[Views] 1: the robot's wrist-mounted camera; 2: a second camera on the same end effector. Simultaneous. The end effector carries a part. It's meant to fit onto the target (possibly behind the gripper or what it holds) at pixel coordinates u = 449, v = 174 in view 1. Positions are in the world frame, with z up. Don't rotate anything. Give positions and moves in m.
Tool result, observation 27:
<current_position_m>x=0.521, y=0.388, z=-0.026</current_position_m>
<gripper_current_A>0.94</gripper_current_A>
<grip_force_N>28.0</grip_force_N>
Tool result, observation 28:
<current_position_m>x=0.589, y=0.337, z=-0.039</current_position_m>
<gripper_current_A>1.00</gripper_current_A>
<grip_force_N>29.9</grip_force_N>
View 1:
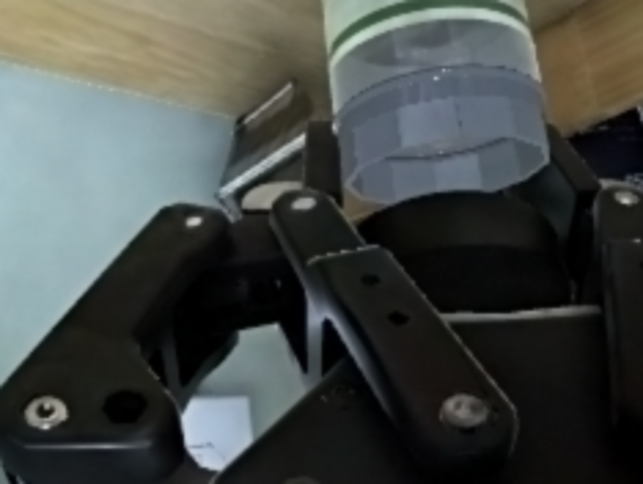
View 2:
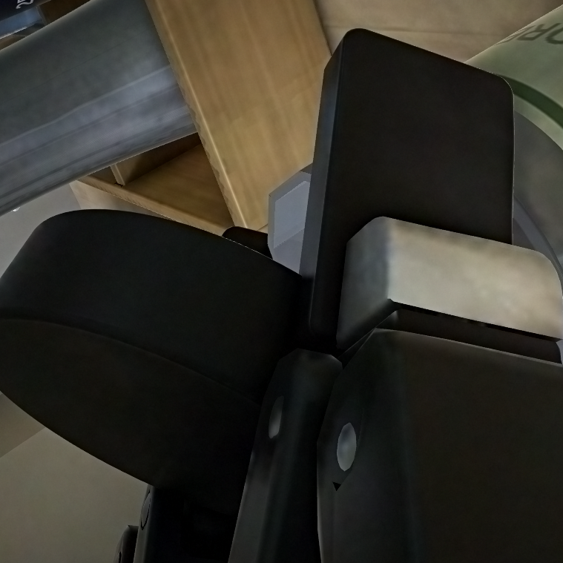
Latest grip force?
29.9 N

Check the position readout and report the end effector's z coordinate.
-0.039 m

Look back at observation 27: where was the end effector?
x=0.521, y=0.388, z=-0.026
